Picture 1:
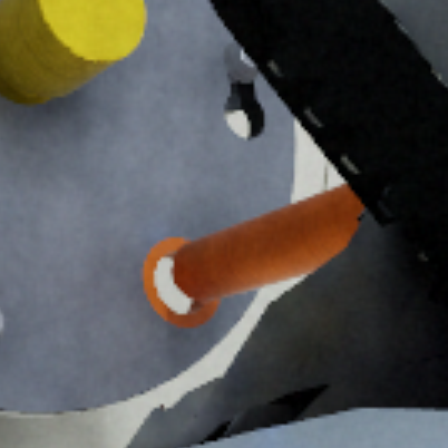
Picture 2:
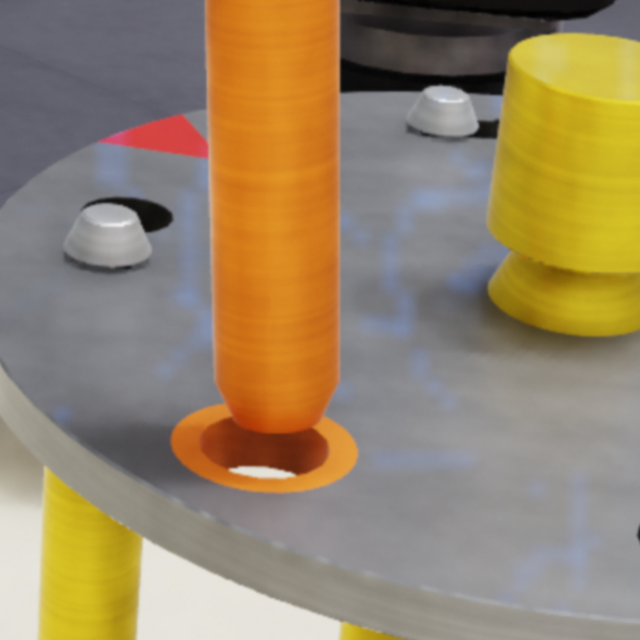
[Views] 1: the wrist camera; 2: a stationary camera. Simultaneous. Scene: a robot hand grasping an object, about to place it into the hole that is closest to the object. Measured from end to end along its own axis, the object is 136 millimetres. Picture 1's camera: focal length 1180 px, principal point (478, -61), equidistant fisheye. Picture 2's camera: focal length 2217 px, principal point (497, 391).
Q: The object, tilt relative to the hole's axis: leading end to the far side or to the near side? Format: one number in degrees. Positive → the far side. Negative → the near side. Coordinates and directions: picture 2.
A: -5.9
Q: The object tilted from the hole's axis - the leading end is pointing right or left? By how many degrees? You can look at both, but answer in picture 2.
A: 5.7 deg right
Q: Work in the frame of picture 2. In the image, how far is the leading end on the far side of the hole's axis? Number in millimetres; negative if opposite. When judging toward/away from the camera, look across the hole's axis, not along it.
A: 0.1
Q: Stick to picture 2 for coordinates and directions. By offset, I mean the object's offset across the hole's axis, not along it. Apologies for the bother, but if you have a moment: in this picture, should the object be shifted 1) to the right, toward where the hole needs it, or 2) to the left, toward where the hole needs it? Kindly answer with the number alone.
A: 2
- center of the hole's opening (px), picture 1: (182, 282)
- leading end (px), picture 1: (191, 274)
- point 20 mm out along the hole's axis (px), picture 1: (241, 259)
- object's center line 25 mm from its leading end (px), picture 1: (255, 253)
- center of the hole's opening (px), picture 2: (265, 445)
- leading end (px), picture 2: (277, 416)
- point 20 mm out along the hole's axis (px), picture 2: (282, 257)
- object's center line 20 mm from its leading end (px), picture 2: (275, 216)
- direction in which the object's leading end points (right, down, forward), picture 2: [-0.02, 0.93, 0.36]
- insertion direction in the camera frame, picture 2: [-0.13, 0.88, 0.45]
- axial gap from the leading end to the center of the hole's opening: 3.2 mm
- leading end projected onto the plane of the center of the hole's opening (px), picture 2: (275, 446)
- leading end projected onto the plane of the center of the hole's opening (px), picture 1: (182, 277)
